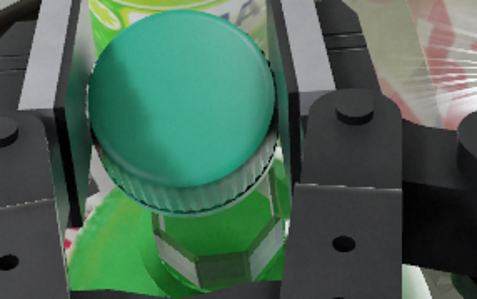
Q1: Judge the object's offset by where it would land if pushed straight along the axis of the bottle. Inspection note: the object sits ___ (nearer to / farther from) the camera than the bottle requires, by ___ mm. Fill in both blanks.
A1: Farther from, 1.8 mm
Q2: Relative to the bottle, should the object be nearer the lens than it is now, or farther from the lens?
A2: Nearer
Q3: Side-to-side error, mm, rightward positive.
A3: -2.5 mm
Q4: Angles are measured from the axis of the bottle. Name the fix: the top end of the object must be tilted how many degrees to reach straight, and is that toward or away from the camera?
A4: 10 degrees away from the camera
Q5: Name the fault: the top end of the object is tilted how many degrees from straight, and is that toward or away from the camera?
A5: 10 degrees toward the camera
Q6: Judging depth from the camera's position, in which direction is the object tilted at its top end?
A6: Toward the camera's position
